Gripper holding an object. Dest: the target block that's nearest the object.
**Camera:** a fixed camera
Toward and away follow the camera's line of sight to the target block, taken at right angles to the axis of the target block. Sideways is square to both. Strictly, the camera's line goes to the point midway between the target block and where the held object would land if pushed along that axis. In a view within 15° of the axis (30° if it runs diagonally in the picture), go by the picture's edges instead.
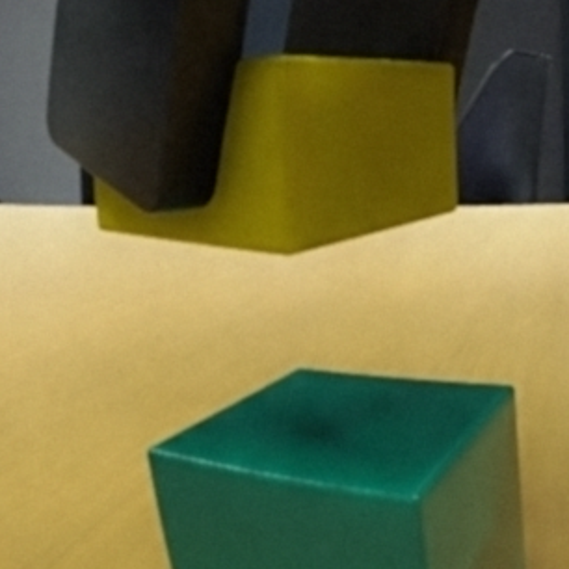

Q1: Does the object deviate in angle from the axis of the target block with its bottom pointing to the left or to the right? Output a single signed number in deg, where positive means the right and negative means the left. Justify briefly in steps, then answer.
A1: Bottom at (278, 223)
10 mm back along its center line: (273, 118)
If it were straight, that would be at (274, 118)
The difference has a component of 1.0 px to the left
At about 10.24 px/mm, that's 1.0 / 10.24 = 0.1 mm
Its upper end leans asin(0.1 / 10) = 1° that way, so its bottom points to the right
Answer: 1
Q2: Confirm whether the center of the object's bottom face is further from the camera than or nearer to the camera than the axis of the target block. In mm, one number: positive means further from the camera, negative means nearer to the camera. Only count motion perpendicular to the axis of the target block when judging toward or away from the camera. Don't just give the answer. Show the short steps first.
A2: Bottom at (278, 223), target block at (343, 417)
Gap along the axis ≈ 19.2 mm
Pushed straight on, it lands at (295, 414)
Its miss has a component of 7.3 px further from the camera
Scale that way ≈ 3.39 px/mm
Offset = 7.3 / 3.39 = 2.2 mm
Answer: 2.2
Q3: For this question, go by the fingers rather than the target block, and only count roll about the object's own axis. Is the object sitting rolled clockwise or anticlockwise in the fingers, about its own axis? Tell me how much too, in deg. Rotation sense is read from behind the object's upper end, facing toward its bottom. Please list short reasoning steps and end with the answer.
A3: Across its bottom, its midline runs from (191, 215) to (387, 232)
Square in the fingers, that would run from (201, 213) to (377, 234)
So it's rolled about 6° anticlockwise
Answer: 6° anticlockwise
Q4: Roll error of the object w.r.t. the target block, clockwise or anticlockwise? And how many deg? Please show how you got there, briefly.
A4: Across its bottom, its midline runs from (191, 215) to (387, 232)
Matched to the target block, that would run from (176, 218) to (400, 227)
So it's rolled about 11° clockwise
Answer: 11° clockwise
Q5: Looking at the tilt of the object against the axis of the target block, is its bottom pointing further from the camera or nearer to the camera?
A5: further
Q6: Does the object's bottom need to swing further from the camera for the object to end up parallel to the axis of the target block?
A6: no
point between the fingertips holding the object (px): (250, 156)
